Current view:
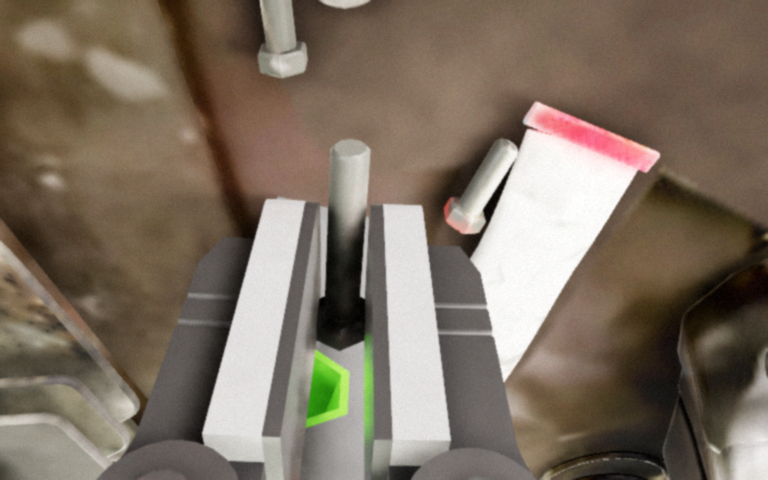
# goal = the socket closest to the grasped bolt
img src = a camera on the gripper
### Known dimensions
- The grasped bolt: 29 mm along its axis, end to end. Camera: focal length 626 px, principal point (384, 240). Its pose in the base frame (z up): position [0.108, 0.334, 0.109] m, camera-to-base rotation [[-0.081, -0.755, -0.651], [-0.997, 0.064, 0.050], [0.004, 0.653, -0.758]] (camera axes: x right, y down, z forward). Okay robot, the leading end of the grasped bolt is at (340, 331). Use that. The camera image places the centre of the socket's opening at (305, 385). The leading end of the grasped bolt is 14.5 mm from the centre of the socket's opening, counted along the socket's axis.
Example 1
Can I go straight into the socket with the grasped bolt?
No. Tilt the grasped bolt's rear end 14.1° right and 4.8° closer to the camera, pivoting on its leading end. Shift the grasped bolt 2.2 mm left. Then guide it straight in.

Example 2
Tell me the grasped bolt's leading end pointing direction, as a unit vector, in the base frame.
[-0.98, 0.15, 0.13]

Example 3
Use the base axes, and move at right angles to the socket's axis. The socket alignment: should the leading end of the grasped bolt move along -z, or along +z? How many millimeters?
-z, 0.1 mm

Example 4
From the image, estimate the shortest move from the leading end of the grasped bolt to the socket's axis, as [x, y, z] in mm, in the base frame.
[0.8, 2.1, -0.1]

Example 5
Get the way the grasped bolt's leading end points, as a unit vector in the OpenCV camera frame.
[-0.07, 0.84, 0.55]

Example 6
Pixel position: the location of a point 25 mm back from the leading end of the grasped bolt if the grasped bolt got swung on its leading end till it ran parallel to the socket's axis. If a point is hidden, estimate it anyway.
(389, 202)

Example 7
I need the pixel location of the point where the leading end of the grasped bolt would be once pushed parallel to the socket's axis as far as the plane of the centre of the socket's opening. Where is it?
(319, 387)
